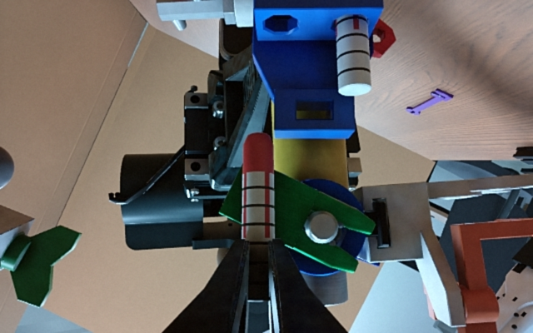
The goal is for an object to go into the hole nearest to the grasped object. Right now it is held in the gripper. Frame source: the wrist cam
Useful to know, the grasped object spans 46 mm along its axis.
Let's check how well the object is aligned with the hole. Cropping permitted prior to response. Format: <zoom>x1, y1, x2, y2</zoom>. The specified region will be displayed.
<zoom>110, 0, 410, 300</zoom>
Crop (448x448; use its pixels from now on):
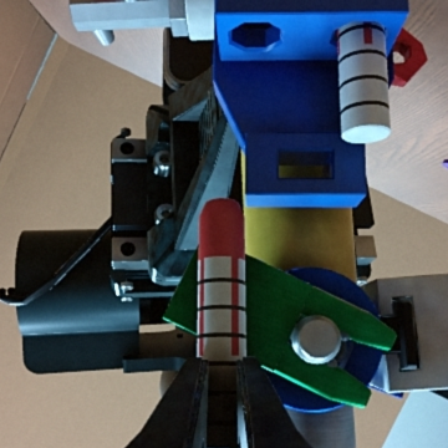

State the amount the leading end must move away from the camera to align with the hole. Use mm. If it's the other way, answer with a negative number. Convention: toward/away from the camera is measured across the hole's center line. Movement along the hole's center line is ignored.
-6

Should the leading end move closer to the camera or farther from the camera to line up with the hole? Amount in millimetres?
Closer, 6 mm

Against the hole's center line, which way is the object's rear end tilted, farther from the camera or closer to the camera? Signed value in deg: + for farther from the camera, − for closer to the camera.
-6
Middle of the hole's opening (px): (256, 37)
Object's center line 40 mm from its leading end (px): (221, 413)
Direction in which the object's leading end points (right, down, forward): [0.00, -0.97, 0.25]
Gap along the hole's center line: 32 mm
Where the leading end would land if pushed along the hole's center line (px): (221, 53)
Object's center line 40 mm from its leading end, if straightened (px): (222, 411)
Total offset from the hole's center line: 9 mm
